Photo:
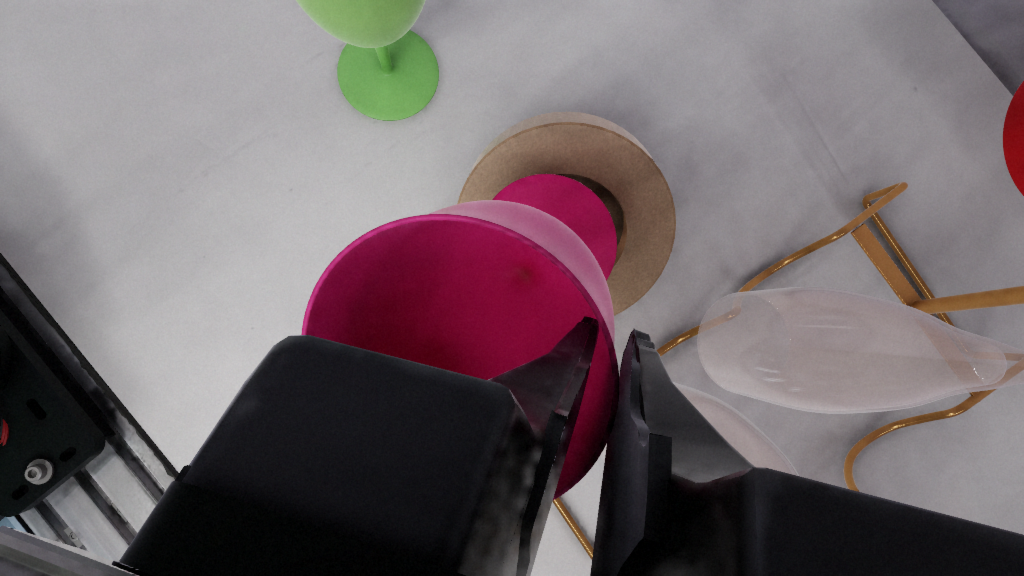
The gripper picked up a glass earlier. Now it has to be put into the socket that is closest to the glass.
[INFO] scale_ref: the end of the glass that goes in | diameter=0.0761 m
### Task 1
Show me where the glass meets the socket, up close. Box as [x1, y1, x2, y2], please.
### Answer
[240, 6, 810, 576]
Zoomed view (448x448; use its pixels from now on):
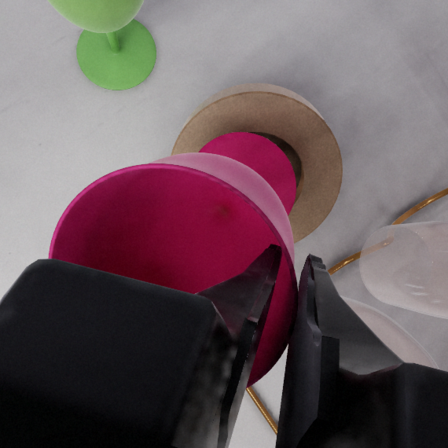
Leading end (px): (240, 187)
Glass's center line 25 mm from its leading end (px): (234, 195)
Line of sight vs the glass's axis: 14 degrees
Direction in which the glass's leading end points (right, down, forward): [0.21, -0.28, 0.94]
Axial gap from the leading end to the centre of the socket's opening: 42.5 mm
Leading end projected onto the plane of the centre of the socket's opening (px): (240, 165)
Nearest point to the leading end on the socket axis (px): (255, 203)

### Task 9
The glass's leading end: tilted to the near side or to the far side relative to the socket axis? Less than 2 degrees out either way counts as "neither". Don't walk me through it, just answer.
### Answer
Far side

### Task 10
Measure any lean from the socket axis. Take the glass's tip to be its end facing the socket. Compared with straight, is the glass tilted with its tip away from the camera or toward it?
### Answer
It's tilted with its tip away from the camera.

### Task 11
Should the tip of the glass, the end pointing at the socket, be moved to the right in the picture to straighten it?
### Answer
No

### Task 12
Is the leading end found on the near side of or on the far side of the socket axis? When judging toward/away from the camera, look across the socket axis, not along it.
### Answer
Near side

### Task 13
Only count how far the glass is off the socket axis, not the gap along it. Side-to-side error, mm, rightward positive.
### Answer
-10.3 mm

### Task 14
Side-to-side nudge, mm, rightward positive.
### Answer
10.3 mm
